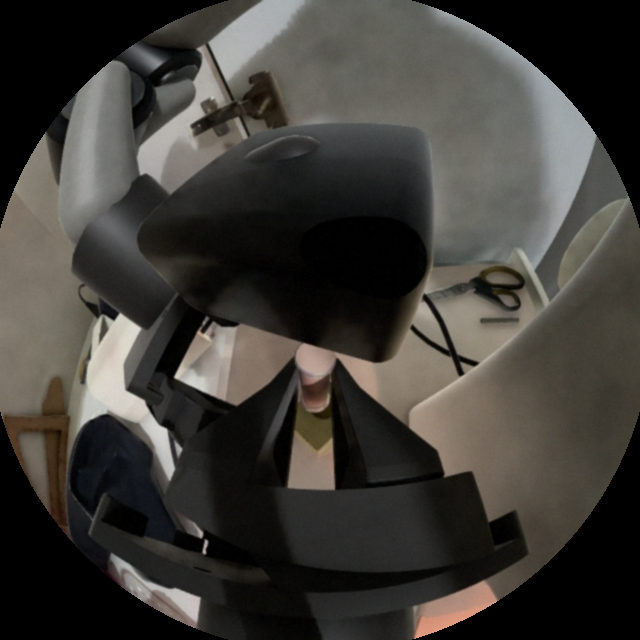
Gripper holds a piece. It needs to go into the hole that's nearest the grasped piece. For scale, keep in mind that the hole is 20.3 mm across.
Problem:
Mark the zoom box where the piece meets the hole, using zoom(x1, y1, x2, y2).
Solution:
zoom(240, 320, 380, 460)
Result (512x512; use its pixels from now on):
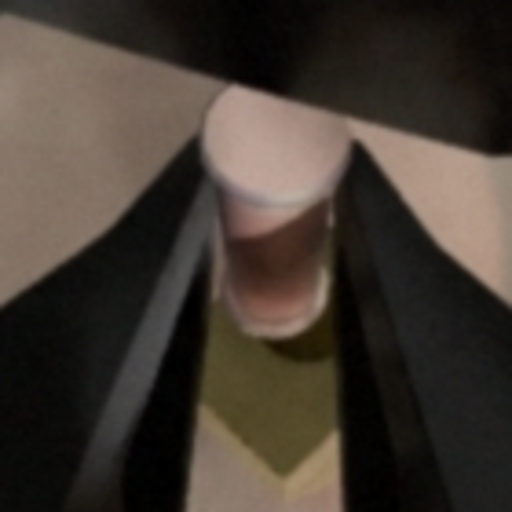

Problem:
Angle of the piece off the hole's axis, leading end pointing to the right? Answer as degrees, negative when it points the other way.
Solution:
-1

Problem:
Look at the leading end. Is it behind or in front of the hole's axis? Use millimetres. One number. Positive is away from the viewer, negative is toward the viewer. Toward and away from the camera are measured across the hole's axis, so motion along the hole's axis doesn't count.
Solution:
-4.7

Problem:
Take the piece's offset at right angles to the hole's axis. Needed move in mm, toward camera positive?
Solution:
-4.7 mm

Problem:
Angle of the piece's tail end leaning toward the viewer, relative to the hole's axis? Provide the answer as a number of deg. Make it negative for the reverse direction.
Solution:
0

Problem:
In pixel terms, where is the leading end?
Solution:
(273, 289)

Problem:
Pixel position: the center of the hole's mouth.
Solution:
(305, 315)

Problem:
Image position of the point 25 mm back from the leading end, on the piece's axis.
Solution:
(274, 229)

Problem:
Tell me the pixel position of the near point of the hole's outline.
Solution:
(304, 363)

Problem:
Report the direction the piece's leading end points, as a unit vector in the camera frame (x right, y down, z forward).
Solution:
[-0.02, 0.65, 0.76]

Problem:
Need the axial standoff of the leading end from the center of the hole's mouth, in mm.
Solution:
27.3 mm

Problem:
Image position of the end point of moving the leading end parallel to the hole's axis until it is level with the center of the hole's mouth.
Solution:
(274, 336)

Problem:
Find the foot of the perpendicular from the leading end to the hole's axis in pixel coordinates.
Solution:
(309, 265)
